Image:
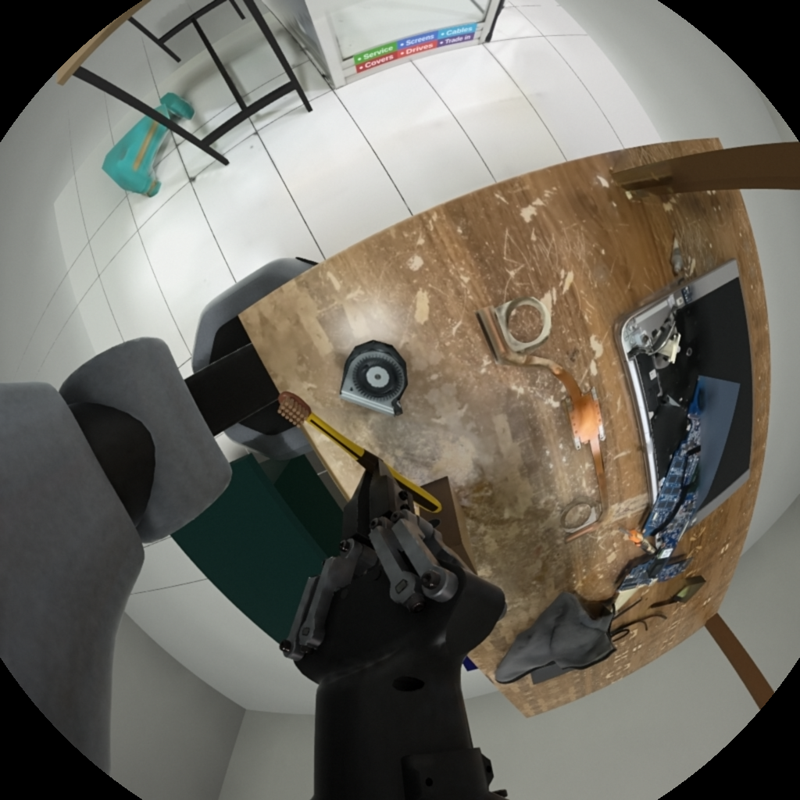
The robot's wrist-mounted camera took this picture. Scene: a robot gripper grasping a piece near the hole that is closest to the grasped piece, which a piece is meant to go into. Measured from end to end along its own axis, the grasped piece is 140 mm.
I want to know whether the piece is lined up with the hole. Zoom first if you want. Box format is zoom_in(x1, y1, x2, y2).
zoom_in(380, 450, 480, 550)
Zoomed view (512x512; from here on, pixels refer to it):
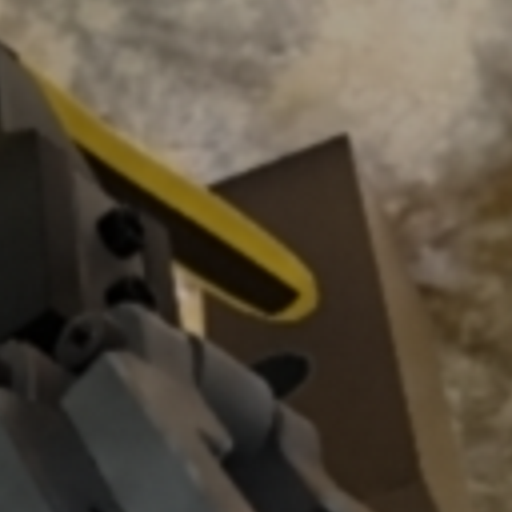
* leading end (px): (305, 306)
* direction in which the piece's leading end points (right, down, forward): [0.67, 0.60, 0.44]
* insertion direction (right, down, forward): [0.41, 0.88, 0.25]
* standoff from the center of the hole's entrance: 12.0 mm
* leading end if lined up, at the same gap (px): (239, 321)
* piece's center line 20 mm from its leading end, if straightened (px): (254, 201)
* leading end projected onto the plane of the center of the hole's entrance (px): (334, 365)
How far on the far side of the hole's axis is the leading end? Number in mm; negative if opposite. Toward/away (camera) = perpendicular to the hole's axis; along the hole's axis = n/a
-4.0
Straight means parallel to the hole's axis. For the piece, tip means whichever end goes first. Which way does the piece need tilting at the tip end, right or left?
Left
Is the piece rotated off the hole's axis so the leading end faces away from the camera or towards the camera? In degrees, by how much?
12° away
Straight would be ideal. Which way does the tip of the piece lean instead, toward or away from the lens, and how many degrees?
Away from the lens, 12°
